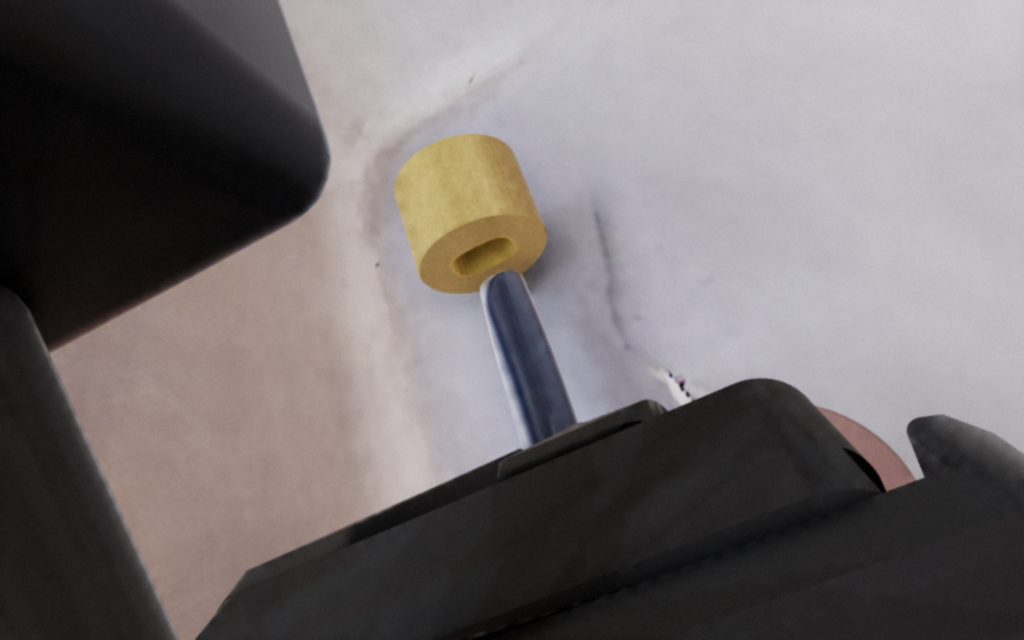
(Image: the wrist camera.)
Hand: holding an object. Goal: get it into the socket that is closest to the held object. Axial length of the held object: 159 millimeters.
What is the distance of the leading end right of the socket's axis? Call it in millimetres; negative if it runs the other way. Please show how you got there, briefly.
Leading end at (499, 277), socket at (484, 257)
Gap along the axis ≈ 6.3 mm
Pushed straight in, it lands at (492, 258)
Its miss has a component of 7.2 px right
Scale that way ≈ 3.6 px/mm
Offset = 7.2 / 3.6 = 2.0 mm
Answer: 2.0
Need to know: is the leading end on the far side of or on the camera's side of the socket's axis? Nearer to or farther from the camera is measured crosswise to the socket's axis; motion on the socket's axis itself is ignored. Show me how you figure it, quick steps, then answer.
Leading end at (499, 277), socket at (484, 257)
Gap along the axis ≈ 6.3 mm
Pushed straight in, it lands at (492, 258)
Its miss has a component of 4.3 px away from the camera
Scale that way ≈ 1.87 px/mm
Offset = 4.3 / 1.87 = 2.3 mm
Answer: far side
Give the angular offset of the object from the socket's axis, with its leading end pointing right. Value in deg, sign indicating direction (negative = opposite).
1
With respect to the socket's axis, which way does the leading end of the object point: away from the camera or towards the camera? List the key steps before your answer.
If it were straight, the object would be seen about 61° from end-on
It's seen about 50° from end-on
Its rear end leans 61 - 50 = 11° towards the camera, so its leading end points away from the camera
Answer: away
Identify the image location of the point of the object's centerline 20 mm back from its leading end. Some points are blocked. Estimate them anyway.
(517, 333)
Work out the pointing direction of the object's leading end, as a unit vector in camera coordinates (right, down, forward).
[-0.25, -0.76, 0.59]
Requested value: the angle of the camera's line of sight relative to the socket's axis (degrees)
59
